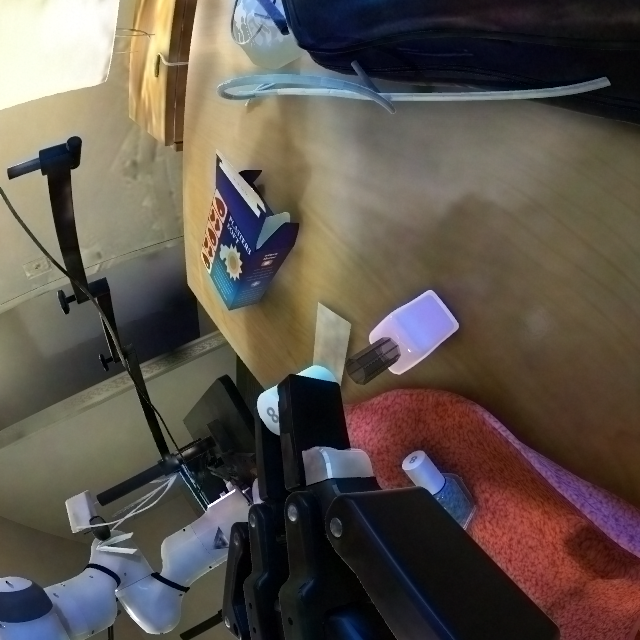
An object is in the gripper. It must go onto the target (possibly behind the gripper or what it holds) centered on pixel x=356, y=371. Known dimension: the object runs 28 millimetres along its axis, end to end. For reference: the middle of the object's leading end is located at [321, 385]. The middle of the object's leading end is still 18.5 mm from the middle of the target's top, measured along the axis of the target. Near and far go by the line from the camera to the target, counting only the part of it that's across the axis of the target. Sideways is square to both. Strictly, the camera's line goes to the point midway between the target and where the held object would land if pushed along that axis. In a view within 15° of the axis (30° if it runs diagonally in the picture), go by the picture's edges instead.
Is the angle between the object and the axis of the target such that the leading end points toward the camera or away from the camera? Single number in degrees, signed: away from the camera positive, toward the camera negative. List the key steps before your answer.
If it were straight, the object would be seen about 61° from end-on
It's seen about 46° from end-on
Its tail end leans 61 - 46 = 15° toward the camera, so its leading end points away from the camera
Answer: +15
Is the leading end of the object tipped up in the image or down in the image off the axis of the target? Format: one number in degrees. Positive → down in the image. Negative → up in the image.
0
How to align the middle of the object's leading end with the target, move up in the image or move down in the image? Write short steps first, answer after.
Leading end at [321, 385], target at [356, 371]
Gap along the axis ≈ 18.5 mm
Pushed straight on, it lands at [352, 365]
Its miss has a component of 7.2 px up in the image
Scale that way ≈ 2.28 px/mm
Offset = 7.2 / 2.28 = 3.2 mm
Answer: Down
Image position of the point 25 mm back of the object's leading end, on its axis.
[277, 412]
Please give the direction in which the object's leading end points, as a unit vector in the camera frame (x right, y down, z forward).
[0.61, -0.23, 0.76]
